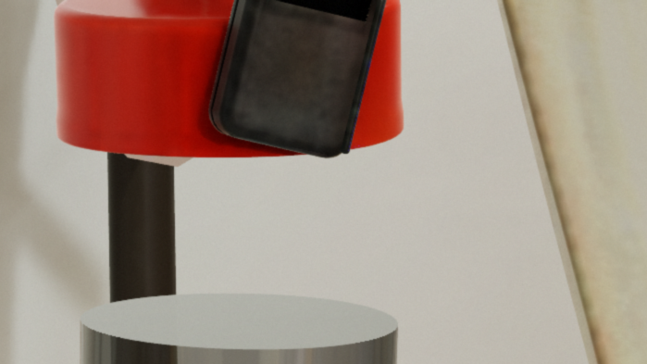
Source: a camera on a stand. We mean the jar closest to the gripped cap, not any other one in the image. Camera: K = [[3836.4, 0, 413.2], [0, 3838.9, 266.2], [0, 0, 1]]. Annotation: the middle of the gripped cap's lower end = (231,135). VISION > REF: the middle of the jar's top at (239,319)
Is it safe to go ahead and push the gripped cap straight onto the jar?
Not yet. Swing the gripped cap's top 3° to the right, pivoting on its lower end. Shift the gripped cap 1.6 mm to the right and 12.3 mm toward the viewer. Then slide it straight on.
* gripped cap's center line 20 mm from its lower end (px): (226,10)
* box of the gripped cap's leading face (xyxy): [57, 108, 403, 163]
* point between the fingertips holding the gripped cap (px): (212,140)
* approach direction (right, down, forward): [-0.02, 0.99, 0.15]
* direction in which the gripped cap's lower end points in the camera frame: [0.03, 0.98, 0.19]
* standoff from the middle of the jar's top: 27.8 mm
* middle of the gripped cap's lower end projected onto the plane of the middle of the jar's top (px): (229,306)
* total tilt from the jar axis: 4°
